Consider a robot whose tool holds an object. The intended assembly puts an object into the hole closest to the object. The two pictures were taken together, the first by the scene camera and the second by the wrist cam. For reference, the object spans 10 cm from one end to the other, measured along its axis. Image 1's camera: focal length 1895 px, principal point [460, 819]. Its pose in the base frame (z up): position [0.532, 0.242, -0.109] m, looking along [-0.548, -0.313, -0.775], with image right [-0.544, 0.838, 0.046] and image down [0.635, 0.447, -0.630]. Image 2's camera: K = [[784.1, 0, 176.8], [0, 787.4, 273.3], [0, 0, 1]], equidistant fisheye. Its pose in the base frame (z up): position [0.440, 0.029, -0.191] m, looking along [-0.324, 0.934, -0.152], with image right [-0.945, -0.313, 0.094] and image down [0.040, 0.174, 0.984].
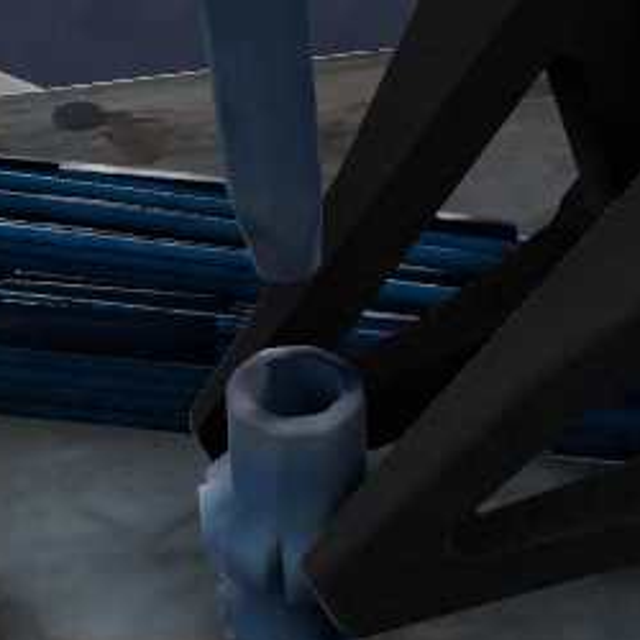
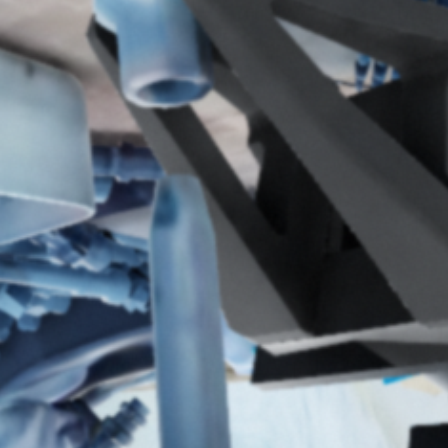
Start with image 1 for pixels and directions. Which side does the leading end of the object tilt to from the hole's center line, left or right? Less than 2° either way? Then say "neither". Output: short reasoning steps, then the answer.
Leading end at [287, 262]
20 mm back along its center line: [267, 81]
If it were straight, that would be at [282, 79]
The difference has a component of 14.7 px left
At about 10.72 px/mm, that's 14.7 / 10.72 = 1.4 mm
Its back end leans asin(1.4 / 20) = 4° that way, so its leading end points right
=> right
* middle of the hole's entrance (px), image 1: [295, 386]
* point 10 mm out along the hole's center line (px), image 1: [293, 309]
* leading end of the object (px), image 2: [177, 181]
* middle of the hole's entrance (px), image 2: [168, 91]
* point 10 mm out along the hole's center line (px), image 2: [174, 149]
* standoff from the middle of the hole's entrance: 15.5 mm
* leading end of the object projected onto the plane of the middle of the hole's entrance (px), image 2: [168, 90]
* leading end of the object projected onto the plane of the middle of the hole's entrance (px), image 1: [291, 386]
